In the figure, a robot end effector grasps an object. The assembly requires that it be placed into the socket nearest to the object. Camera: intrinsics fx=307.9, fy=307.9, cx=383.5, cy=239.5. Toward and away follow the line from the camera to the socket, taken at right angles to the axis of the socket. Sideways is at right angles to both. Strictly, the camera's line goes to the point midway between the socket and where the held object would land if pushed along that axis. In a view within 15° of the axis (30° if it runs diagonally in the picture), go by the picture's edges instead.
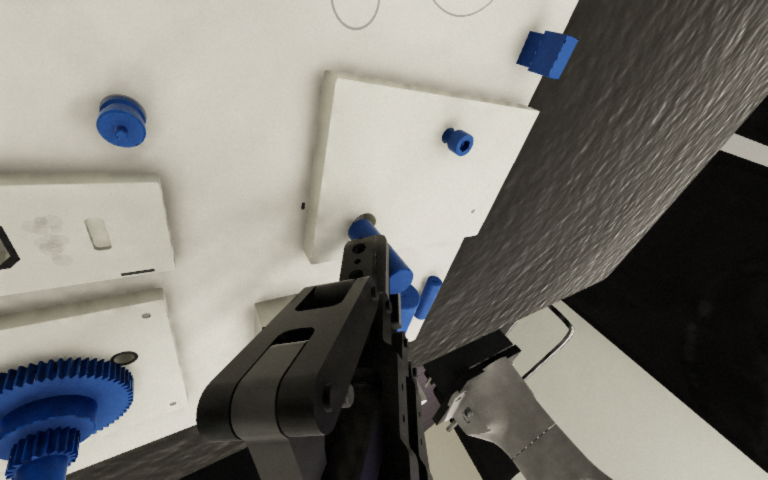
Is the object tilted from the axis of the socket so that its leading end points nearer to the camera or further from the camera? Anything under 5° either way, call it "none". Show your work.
If it were straight, the object would be seen about 47° from end-on
It's seen about 40° from end-on
Its tail end leans 47 - 40 = 7° nearer to the camera, so its leading end points further from the camera
Answer: further

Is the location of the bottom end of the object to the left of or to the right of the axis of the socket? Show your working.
Leading end at (360,230), socket at (363,225)
Gap along the axis ≈ 3.8 mm
Pushed straight in, it lands at (357,226)
Its miss has a component of 5.7 px to the left
Scale that way ≈ 1.65 px/mm
Offset = 5.7 / 1.65 = 3.5 mm
Answer: left
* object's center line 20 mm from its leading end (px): (374,249)
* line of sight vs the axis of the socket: 46°
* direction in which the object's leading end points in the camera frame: [-0.45, -0.54, 0.72]
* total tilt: 7°
